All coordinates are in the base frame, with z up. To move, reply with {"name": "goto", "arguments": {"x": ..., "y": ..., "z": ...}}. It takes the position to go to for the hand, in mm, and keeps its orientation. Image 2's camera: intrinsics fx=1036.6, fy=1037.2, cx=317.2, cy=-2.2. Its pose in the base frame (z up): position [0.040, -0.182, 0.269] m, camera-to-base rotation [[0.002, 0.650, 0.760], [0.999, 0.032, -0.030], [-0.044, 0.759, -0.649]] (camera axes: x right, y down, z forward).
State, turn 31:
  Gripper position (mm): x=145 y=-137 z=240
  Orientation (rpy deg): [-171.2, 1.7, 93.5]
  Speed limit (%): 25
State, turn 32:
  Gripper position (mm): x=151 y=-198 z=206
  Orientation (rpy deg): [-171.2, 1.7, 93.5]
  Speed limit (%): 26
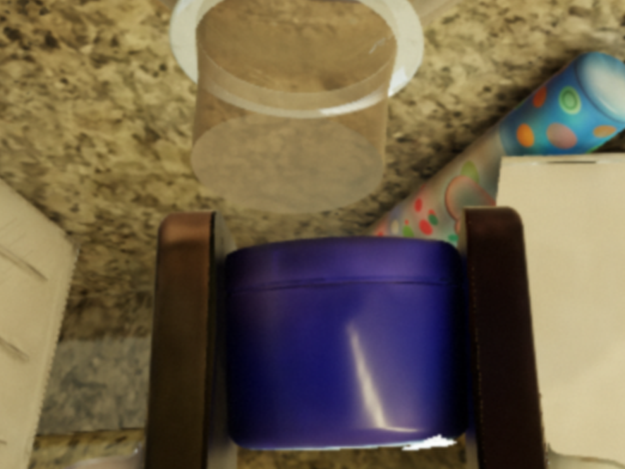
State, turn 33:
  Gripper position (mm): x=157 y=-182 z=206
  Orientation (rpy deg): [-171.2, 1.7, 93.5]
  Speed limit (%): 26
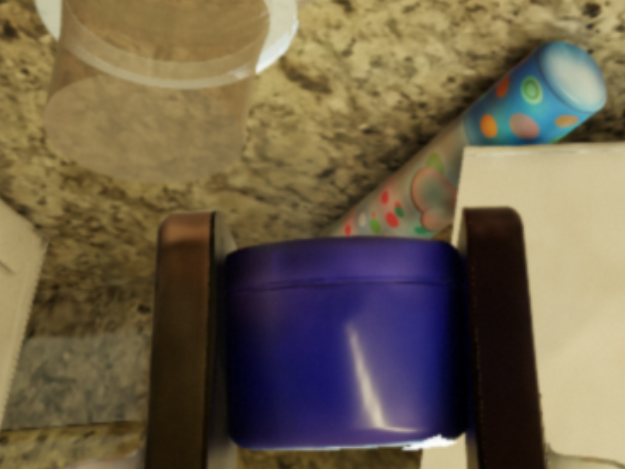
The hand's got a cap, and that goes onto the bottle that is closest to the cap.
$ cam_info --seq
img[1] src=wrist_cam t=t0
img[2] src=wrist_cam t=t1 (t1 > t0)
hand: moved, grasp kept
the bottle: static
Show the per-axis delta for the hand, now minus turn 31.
x=12 y=-45 z=-34
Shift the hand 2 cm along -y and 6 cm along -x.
{"name": "goto", "arguments": {"x": 97, "y": -202, "z": 206}}
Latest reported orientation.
[-171.2, 1.7, 93.5]
